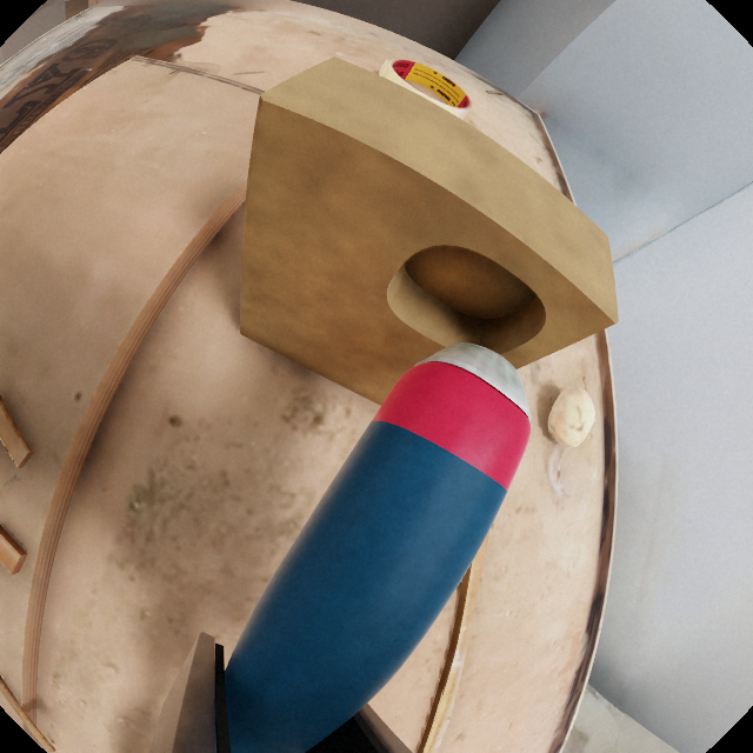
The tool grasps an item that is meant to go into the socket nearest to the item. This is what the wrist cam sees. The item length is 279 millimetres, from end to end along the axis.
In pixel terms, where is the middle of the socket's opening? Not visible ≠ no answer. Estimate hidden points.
(463, 309)
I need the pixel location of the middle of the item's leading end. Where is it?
(485, 363)
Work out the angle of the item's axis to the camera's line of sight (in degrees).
65
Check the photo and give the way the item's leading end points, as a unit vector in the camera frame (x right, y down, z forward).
[0.51, -0.83, 0.25]
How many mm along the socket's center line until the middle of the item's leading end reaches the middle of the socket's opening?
7 mm
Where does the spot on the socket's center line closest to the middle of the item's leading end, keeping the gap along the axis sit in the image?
(456, 334)
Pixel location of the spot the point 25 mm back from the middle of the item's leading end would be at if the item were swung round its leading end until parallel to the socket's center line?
(458, 465)
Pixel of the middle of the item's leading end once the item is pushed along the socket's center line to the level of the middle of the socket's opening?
(490, 339)
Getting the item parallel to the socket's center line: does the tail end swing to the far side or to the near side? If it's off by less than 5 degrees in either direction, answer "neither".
Near side
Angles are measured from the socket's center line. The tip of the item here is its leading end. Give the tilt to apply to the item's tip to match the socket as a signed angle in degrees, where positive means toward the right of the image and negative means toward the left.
-11°
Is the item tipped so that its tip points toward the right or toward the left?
Its tip points toward the right.
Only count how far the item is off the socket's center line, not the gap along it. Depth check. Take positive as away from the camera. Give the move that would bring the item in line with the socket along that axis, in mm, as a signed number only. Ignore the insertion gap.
-8
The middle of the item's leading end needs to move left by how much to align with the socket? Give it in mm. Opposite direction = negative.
8
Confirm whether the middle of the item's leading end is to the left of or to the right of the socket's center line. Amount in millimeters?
8 mm right
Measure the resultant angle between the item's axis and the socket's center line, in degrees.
13
